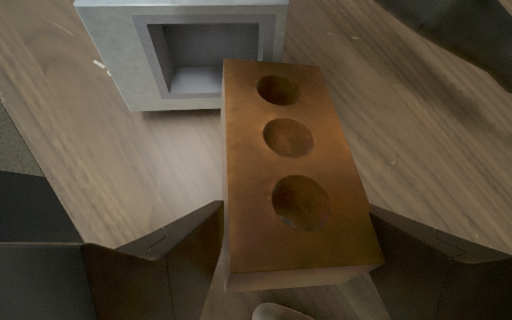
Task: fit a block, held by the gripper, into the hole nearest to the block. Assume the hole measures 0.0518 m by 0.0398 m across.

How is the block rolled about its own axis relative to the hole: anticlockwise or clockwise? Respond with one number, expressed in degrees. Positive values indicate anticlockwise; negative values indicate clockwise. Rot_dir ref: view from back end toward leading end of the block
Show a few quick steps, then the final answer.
Across its leading end, its midline runs from [221, 88] to [308, 93]
Matched to the hole, that would run from [222, 92] to [309, 89]
So it's rolled about 7° clockwise
Answer: -7

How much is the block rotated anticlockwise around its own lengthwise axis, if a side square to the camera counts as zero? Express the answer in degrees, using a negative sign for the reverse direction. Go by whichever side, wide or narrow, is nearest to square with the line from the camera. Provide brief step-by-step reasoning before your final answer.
Across its leading end, its midline runs from [221, 88] to [308, 93]
Square to the camera, that would run from [223, 98] to [310, 82]
So it's rolled about 18° clockwise
Answer: -18

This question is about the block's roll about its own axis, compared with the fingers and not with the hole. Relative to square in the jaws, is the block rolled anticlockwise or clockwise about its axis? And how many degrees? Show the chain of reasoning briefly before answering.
Across its leading end, its midline runs from [221, 88] to [308, 93]
Square in the fingers, that would run from [222, 94] to [310, 86]
So it's rolled about 11° clockwise
Answer: 11° clockwise

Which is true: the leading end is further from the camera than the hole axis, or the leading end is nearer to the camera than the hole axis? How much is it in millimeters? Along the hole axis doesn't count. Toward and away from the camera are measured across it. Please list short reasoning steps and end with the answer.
Leading end at [266, 90], hole at [211, 62]
Gap along the axis ≈ 2.7 mm
Pushed straight in, it lands at [265, 87]
Its miss has a component of 27.9 px further from the camera
Scale that way ≈ 1.53 px/mm
Offset = 27.9 / 1.53 = 18.2 mm
Answer: 18.2 mm further

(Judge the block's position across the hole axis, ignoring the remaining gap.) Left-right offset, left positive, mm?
-28.2 mm

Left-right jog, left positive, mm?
28.2 mm

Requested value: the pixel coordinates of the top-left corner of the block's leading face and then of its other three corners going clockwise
[223, 57], [319, 65], [299, 116], [220, 112]

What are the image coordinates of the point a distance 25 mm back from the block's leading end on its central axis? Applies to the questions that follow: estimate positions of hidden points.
[271, 123]

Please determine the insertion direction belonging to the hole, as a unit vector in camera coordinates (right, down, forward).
[-0.08, -0.83, 0.55]

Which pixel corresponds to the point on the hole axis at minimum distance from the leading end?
[211, 65]

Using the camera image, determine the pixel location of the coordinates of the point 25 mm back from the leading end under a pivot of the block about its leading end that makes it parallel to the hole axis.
[271, 124]
